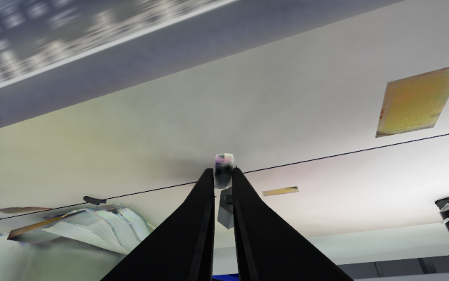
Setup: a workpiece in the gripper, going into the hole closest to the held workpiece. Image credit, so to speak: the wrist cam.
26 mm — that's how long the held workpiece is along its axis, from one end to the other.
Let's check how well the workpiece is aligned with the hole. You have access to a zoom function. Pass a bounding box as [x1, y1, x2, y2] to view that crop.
[170, 130, 270, 230]
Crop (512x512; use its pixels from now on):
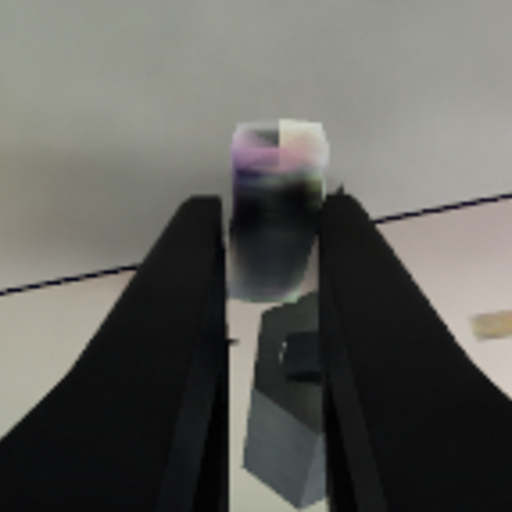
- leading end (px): [262, 280]
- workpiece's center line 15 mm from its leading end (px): [271, 209]
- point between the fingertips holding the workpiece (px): [271, 248]
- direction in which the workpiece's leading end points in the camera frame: [-0.06, 0.54, 0.84]
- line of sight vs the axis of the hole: 21.6°
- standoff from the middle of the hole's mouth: 5.8 mm
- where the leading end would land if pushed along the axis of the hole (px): [259, 305]
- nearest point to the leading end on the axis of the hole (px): [331, 333]

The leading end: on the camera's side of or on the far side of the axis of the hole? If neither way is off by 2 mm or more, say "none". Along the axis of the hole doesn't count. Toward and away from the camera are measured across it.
far side

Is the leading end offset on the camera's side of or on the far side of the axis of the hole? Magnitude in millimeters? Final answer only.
3.9 mm to the far side
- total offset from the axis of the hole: 8.1 mm
